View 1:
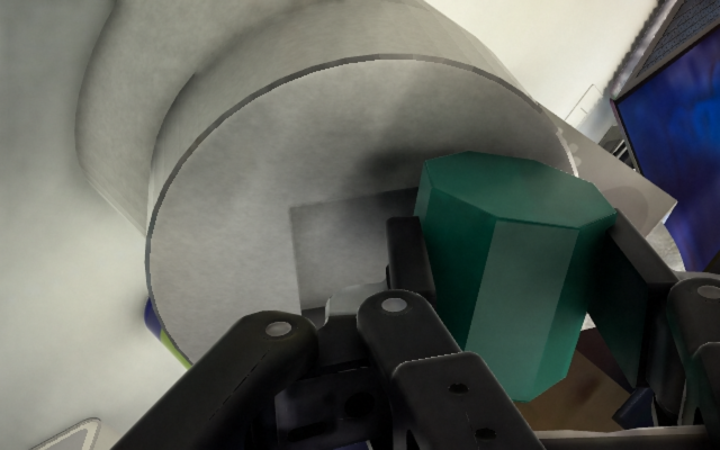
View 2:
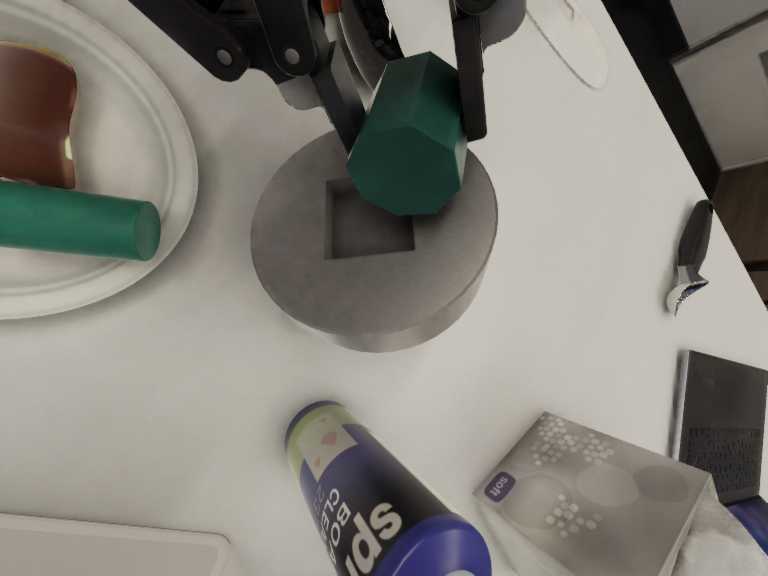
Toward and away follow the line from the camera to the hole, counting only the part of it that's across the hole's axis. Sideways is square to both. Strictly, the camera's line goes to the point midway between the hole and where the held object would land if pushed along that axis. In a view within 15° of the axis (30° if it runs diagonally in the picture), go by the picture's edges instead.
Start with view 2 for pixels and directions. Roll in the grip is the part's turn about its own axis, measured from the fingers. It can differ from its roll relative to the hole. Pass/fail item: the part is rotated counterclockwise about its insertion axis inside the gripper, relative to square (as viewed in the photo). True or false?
False
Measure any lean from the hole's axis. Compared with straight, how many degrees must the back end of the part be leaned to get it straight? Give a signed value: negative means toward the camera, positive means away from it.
-12°
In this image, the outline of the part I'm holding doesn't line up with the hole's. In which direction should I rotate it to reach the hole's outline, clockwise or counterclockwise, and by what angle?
Counterclockwise, 13°.
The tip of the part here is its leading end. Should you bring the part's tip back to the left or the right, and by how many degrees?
The left, 8°
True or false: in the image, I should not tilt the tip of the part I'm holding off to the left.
False
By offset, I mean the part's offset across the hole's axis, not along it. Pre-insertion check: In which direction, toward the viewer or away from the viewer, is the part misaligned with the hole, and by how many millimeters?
Away from the viewer, 6.2 mm
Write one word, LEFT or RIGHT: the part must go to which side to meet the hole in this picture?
LEFT
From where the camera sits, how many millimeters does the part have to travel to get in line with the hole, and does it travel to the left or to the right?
26.6 mm, to the left
